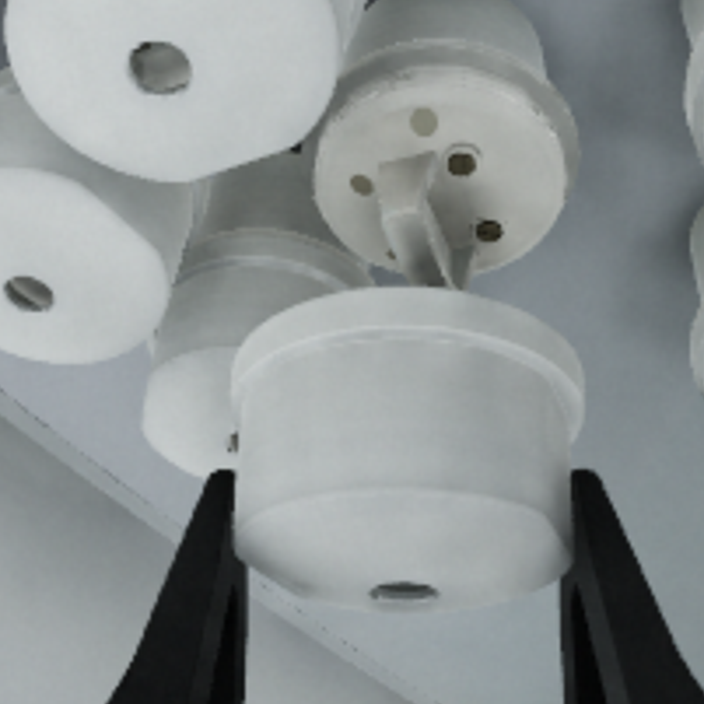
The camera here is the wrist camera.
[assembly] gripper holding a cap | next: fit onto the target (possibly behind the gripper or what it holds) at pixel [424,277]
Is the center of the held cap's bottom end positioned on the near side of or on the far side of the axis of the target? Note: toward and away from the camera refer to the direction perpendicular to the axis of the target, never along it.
far side

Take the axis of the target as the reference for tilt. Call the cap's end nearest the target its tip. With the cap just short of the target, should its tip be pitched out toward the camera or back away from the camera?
Back away from the camera

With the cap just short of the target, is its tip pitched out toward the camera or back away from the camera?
Out toward the camera

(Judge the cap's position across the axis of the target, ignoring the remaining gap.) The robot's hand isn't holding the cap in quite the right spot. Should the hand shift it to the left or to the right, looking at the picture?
It should shift it to the right.

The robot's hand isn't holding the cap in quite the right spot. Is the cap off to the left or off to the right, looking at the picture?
It's off to the left.

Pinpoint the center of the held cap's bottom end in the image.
(407, 386)

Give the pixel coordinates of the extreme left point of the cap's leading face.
(234, 384)

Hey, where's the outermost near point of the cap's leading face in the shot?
(409, 284)

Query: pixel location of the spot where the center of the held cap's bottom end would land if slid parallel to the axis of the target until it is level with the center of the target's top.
(411, 286)

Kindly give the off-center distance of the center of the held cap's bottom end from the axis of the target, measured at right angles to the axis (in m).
0.0030
